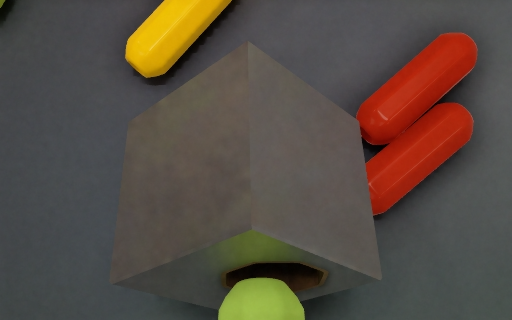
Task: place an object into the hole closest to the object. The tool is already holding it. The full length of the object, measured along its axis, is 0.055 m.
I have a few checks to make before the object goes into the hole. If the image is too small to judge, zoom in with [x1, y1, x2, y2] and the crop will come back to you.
[150, 70, 400, 320]
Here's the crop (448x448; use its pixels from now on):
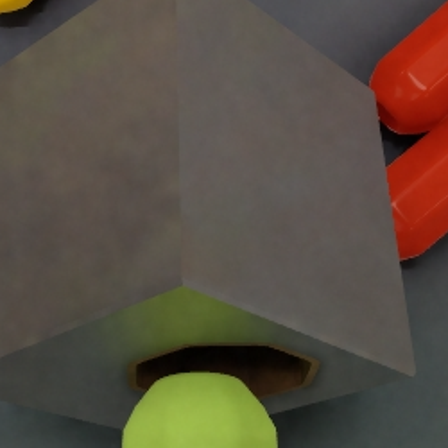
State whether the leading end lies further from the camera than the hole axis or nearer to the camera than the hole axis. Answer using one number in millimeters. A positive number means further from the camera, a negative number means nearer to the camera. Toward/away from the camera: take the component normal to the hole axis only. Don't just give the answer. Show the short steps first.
Leading end at (198, 384), hole at (222, 375)
Gap along the axis ≈ 1.3 mm
Pushed straight in, it lands at (198, 374)
Its miss has a component of 1.7 px nearer to the camera
Scale that way ≈ 2.54 px/mm
Offset = 1.7 / 2.54 = 0.7 mm
Answer: -0.7
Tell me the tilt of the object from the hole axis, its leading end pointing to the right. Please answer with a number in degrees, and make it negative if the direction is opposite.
1
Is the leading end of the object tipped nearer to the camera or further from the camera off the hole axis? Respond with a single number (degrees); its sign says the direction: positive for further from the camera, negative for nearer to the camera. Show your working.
If it were straight, the object would be seen about 73° from end-on
It's seen about 73° from end-on
Its rear end leans 73 - 73 = 0°
Answer: 0
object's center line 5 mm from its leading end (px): (198, 426)
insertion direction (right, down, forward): [-0.02, -0.86, 0.51]
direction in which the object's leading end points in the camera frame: [-0.01, -0.86, 0.51]
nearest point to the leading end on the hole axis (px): (222, 385)
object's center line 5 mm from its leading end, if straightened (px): (199, 426)
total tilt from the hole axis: 1°
